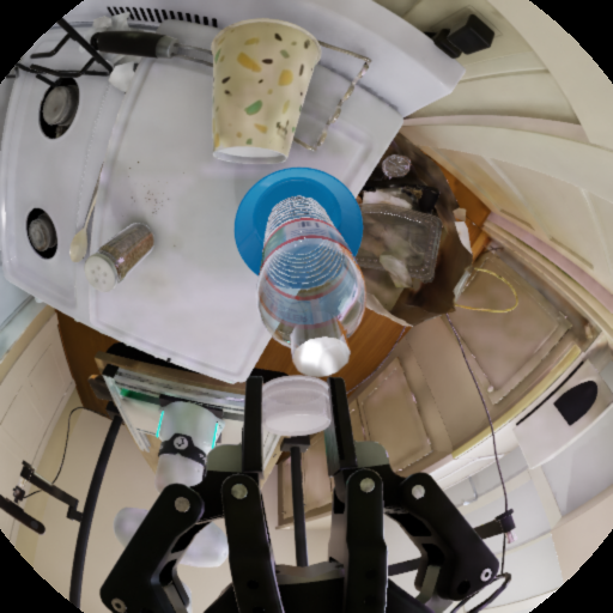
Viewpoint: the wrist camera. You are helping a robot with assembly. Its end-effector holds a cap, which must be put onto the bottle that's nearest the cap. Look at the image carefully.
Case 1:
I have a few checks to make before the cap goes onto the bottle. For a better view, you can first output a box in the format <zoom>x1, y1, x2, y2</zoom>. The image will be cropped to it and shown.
<zoom>180, 270, 380, 470</zoom>
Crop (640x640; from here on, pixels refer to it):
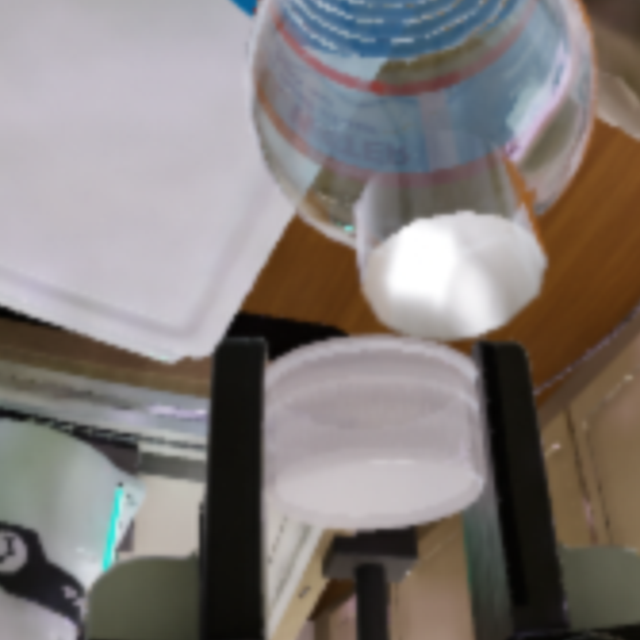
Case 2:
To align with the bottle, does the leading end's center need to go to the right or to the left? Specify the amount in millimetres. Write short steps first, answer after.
Leading end at x=368, y=390, bottle at x=455, y=282
Gap along the axis ≈ 11.3 mm
Pushed straight on, it lands at x=365, y=324
Its miss has a component of 93.2 px to the left
Scale that way ≈ 7.5 px/mm
Offset = 93.2 / 7.5 = 12.4 mm
Answer: Right, 12.4 mm
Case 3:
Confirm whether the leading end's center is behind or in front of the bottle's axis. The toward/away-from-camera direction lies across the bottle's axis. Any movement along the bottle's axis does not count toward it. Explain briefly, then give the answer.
Leading end at x=368, y=390, bottle at x=455, y=282
Gap along the axis ≈ 11.3 mm
Pushed straight on, it lands at x=365, y=324
Its miss has a component of 33.2 px away from the viewer
Scale that way ≈ 4.97 px/mm
Offset = 33.2 / 4.97 = 6.7 mm
Answer: Behind
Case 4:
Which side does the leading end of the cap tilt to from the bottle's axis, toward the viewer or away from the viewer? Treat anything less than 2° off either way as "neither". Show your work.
If it were straight, the cap would be seen about 54° from end-on
It's seen about 63° from end-on
Its tail end leans 63 - 54 = 9° away from the viewer, so its leading end points toward the viewer
Answer: Toward
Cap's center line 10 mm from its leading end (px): x=373, y=462
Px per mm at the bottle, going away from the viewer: 5.2
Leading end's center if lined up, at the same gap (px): x=465, y=349
